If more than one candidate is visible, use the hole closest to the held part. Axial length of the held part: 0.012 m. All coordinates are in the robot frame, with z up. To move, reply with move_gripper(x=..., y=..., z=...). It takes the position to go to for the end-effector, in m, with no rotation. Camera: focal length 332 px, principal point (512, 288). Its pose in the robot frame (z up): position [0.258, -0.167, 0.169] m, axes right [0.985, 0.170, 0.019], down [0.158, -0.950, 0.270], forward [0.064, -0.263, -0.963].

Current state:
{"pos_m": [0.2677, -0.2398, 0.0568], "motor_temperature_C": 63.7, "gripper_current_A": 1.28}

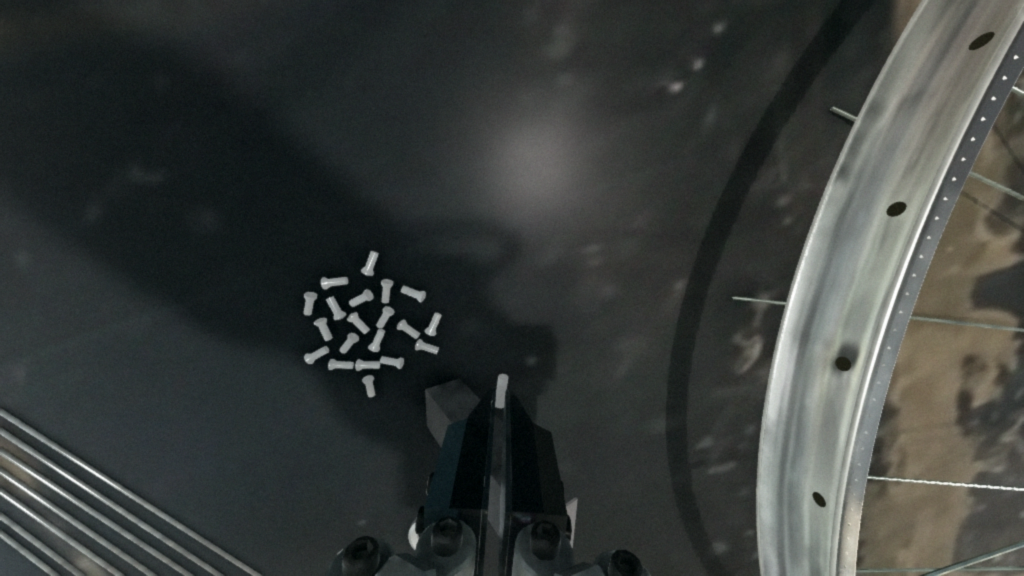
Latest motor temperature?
63.7 C
